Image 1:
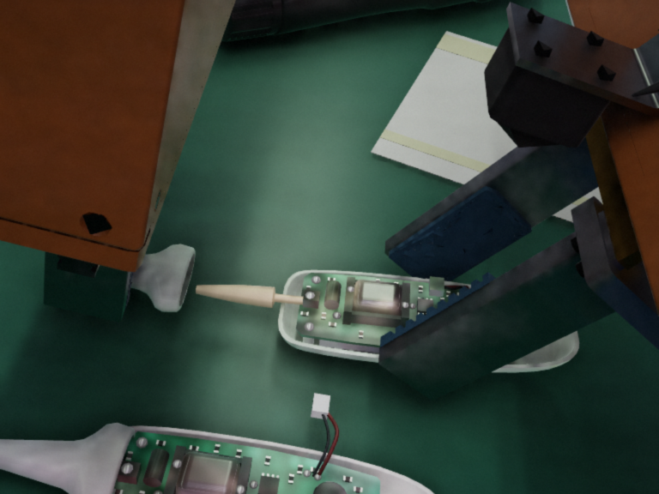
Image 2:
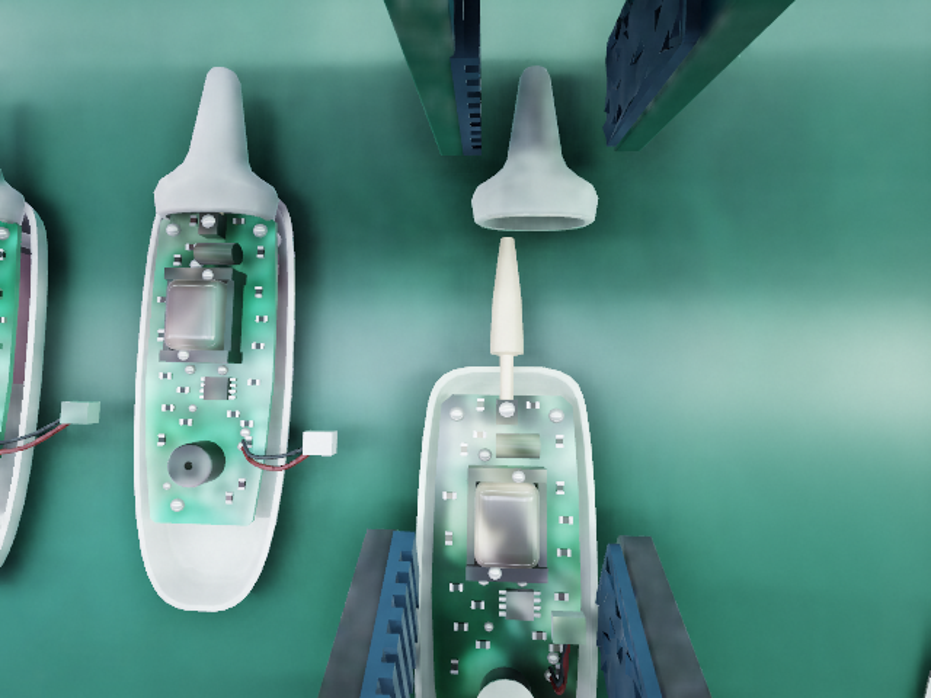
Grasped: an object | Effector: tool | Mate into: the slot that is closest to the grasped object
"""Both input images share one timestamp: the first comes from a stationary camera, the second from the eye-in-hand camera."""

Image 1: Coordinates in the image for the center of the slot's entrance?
(186, 279)

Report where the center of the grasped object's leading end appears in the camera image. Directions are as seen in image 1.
(196, 289)

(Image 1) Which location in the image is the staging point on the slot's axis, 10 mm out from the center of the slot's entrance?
(217, 284)

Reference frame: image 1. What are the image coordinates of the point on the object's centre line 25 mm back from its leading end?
(275, 297)

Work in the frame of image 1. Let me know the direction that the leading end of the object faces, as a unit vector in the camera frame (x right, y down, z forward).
[-0.99, -0.10, 0.03]

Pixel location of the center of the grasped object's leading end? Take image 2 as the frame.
(507, 239)

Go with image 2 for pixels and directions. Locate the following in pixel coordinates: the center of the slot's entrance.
(534, 222)

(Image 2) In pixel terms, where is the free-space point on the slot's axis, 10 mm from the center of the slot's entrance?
(533, 268)

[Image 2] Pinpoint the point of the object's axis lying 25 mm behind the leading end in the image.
(506, 355)

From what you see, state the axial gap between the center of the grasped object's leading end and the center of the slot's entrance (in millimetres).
4

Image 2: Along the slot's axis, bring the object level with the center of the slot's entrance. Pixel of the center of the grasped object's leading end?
(507, 219)

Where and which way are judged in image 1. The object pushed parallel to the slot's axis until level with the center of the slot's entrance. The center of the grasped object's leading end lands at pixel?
(182, 287)

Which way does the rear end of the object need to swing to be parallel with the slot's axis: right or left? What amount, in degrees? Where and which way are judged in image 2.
0°

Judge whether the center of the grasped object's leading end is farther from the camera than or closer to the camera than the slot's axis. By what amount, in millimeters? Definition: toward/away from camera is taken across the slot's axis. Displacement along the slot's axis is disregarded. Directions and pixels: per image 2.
3 mm closer

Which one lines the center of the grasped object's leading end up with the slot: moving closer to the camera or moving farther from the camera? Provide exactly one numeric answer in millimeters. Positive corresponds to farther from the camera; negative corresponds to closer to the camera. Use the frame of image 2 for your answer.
3

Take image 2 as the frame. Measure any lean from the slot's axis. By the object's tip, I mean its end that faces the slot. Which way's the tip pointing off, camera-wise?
Away from the camera.

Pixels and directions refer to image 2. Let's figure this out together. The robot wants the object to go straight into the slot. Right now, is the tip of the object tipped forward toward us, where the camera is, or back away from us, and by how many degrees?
Back away from us, 5 degrees.

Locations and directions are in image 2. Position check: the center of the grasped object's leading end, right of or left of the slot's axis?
Left
